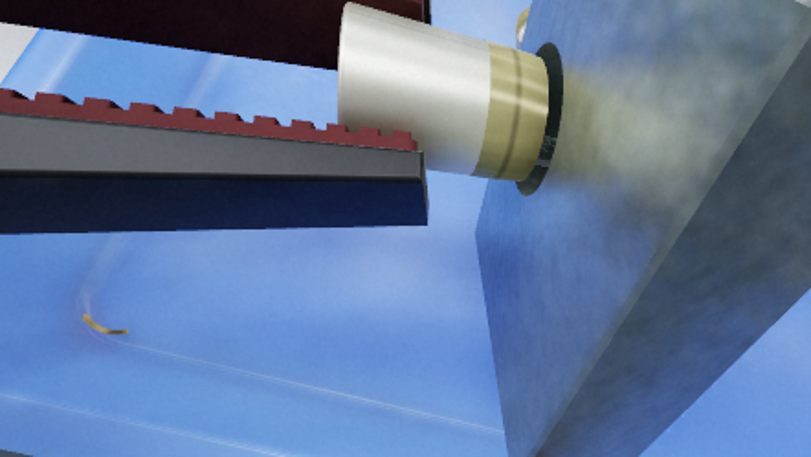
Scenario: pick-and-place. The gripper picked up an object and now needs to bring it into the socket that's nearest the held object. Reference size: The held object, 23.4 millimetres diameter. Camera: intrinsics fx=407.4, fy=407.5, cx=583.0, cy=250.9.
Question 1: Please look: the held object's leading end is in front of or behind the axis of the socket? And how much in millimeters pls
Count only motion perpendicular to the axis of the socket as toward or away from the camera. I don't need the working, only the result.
Behind, 2 mm
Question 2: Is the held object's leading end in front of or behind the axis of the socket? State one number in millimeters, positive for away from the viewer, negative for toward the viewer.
2
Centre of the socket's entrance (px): [533, 122]
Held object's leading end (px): [525, 121]
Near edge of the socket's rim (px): [559, 127]
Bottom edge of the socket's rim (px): [522, 194]
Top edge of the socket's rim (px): [546, 42]
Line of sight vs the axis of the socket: 73°
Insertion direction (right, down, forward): [0.90, 0.06, 0.44]
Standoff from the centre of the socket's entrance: 1 mm
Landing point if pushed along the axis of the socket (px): [531, 122]
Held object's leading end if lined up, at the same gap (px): [528, 121]
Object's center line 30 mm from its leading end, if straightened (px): [345, 82]
